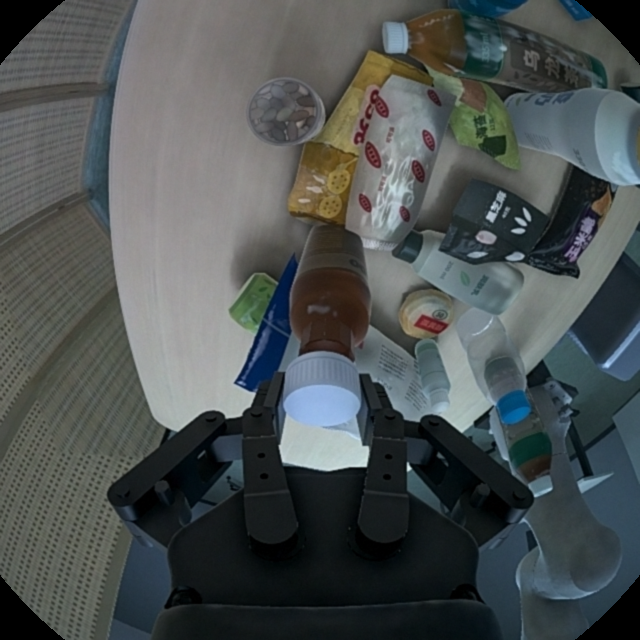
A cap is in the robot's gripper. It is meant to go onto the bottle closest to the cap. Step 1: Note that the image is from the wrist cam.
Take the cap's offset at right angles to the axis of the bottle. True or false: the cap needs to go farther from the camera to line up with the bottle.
True

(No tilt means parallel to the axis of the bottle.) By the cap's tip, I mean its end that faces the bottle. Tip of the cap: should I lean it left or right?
Right.

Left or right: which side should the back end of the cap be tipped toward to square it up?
Left

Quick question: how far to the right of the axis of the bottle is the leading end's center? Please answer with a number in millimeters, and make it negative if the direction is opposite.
-1
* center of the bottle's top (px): (326, 359)
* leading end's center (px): (321, 375)
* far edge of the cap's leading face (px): (320, 396)
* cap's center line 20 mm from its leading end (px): (322, 406)
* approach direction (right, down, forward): [0.08, -0.62, 0.78]
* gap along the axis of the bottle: 15 mm
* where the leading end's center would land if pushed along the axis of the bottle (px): (323, 355)
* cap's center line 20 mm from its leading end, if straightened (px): (318, 406)
